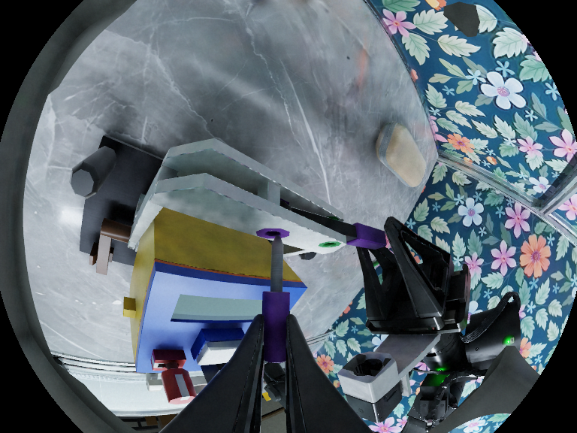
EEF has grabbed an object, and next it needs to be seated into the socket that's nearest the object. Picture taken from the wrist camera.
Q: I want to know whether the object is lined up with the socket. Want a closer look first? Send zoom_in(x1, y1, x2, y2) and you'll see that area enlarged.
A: zoom_in(240, 190, 340, 290)
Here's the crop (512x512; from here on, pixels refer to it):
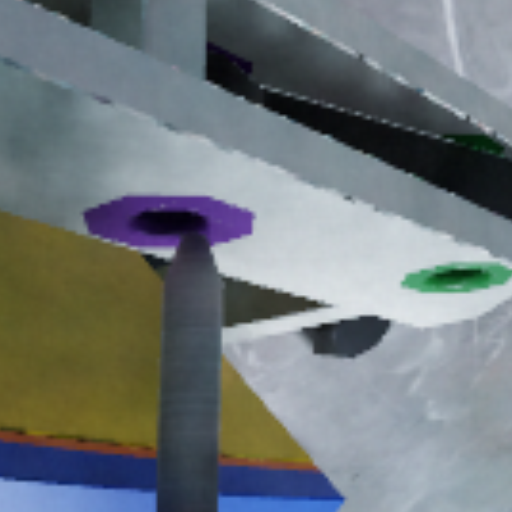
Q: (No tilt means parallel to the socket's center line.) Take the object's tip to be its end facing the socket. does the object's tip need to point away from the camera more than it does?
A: yes
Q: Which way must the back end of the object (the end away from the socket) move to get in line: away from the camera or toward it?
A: Toward it
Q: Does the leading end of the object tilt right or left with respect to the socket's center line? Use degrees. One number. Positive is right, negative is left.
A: 1
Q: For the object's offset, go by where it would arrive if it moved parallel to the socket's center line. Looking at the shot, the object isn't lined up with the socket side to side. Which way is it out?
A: Right
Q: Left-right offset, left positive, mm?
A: -2.6 mm
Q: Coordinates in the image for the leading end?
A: (194, 234)
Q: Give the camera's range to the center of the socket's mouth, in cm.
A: 10.6 cm
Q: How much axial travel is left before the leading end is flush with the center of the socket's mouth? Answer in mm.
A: 1.1 mm
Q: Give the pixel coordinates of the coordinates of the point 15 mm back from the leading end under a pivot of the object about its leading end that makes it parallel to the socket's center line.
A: (194, 382)
